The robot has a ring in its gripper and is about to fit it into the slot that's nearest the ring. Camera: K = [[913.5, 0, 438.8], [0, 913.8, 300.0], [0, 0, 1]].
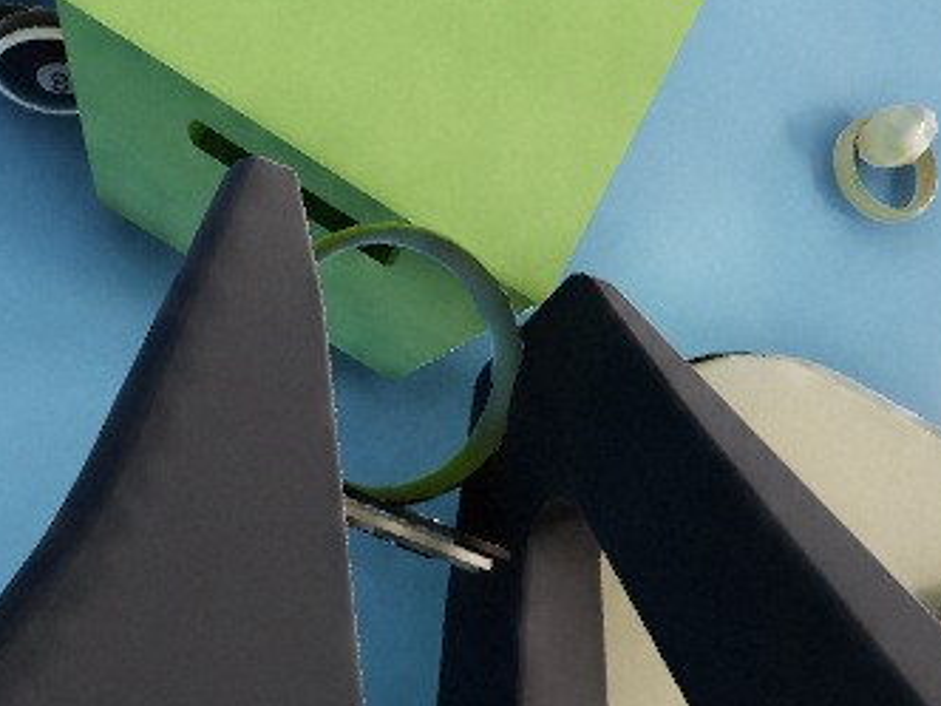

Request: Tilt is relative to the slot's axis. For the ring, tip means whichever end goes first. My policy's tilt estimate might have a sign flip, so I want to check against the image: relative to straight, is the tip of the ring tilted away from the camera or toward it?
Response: The tip is tilted toward the camera.

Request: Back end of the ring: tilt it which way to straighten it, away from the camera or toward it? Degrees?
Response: Toward the camera, 5°

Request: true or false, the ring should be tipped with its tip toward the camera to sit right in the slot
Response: false

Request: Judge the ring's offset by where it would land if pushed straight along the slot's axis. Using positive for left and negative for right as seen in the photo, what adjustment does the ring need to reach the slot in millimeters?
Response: +11 mm

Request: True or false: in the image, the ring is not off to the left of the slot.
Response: True

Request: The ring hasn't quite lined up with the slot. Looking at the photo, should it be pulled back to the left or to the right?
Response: It should be pulled back to the left.

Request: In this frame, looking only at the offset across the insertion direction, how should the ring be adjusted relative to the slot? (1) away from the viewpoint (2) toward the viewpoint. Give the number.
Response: 1

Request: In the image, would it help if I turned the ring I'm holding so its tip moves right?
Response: Yes

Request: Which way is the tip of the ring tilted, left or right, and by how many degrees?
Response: Left, 8 degrees
